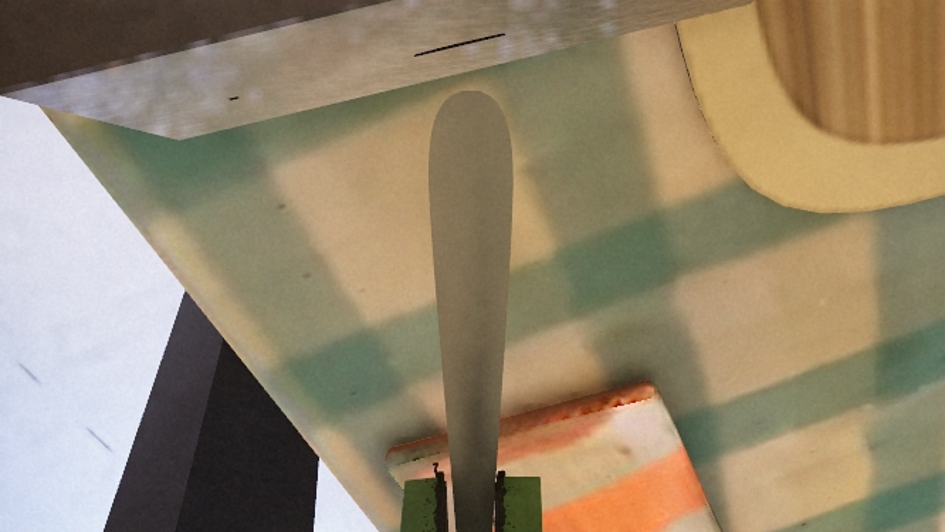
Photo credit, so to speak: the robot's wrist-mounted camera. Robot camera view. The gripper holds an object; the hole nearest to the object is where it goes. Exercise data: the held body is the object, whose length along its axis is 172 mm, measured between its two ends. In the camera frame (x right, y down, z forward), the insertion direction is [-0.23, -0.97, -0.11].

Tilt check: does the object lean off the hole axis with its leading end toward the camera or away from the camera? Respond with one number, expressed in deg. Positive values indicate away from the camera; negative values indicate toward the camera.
-6
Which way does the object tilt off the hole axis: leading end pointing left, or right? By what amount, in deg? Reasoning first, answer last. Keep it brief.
Leading end at (470, 90)
50 mm back along its center line: (472, 359)
If it were straight, that would be at (531, 359)
The difference has a component of 58.4 px left
At about 5.28 px/mm, that's 58.4 / 5.28 = 11.1 mm
Its rear end leans asin(11.1 / 50) = 13° that way, so its leading end points right
Final answer: Right, 13°
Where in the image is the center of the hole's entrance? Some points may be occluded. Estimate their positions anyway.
(459, 44)
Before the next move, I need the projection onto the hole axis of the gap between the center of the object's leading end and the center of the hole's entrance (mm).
7.7 mm
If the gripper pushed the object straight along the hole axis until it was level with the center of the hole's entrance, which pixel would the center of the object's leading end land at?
(460, 47)
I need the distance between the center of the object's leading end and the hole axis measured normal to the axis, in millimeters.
2.6 mm
